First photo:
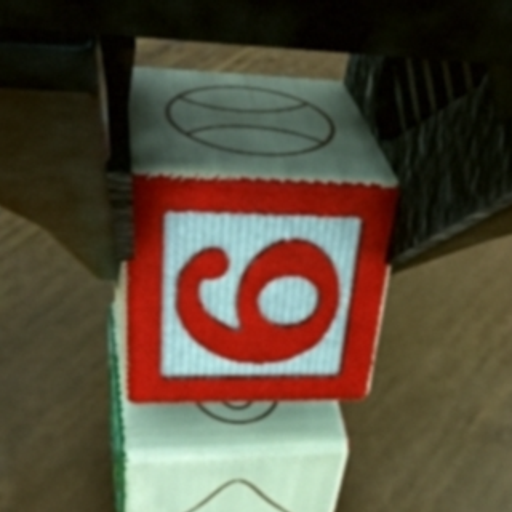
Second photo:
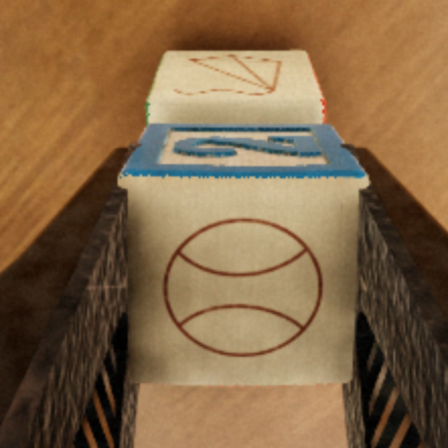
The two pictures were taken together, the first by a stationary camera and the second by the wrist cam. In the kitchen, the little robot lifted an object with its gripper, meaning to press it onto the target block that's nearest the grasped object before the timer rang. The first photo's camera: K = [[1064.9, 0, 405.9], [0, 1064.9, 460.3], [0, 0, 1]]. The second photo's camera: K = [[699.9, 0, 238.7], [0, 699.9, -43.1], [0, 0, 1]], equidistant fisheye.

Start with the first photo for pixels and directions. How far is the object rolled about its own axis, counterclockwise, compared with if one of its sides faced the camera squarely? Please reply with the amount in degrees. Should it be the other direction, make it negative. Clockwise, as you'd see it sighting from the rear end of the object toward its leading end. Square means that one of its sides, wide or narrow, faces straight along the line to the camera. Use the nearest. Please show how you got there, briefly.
Across its leading end, its midline runs from x=117, y=338 to x=346, y=338
Square to the camera, that would run from x=118, y=328 to x=348, y=348
So it's rolled about 9° counterclockwise
Final answer: 9
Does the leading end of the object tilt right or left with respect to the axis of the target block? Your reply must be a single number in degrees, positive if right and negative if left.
1
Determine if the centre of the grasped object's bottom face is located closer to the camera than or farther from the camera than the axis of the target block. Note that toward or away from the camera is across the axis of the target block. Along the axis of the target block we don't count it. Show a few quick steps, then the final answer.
The first photo: leading end at x=235, y=338, target block at x=226, y=368
The second photo: leading end at x=239, y=211, target block at x=236, y=182
Let g be the gap along the axis, d the offset away from the first photo's camera, and s the offset to the right in the first photo
s ≈ 0.7 mm
In the first photo it looks 4.0 mm out along the axis: 0.7 g + 0.71 d = 4.0
In the second photo it looks 4.9 mm out along the axis: 0.46 g - 0.87 d + 0.17 s = 4.9
Solving: g = 7.3 mm, d = -1.6 mm
Final answer: closer
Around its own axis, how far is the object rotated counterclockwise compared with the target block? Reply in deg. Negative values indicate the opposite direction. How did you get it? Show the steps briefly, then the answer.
Across its leading end, its midline runs from x=117, y=338 to x=346, y=338
Matched to the target block, that would run from x=117, y=339 to x=345, y=337
So it's rolled about 1° clockwise
Final answer: -1
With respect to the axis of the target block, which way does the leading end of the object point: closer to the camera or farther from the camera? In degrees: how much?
10° closer
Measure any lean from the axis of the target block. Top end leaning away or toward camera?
away
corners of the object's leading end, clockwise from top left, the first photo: x=113, y=277, x=325, y=281, x=369, y=405, x=123, y=410
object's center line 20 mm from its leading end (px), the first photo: x=245, y=200
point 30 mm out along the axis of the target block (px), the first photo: x=244, y=189
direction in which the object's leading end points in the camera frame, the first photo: [-0.16, 0.77, 0.62]
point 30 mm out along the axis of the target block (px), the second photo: x=237, y=282
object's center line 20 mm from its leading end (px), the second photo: x=241, y=259
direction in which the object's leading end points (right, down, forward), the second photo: [-0.02, 0.03, 1.00]
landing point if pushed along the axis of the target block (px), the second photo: x=238, y=190
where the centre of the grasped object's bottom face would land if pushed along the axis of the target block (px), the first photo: x=231, y=377
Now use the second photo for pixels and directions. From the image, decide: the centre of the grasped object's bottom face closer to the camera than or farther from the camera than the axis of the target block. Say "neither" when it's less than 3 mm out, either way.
neither
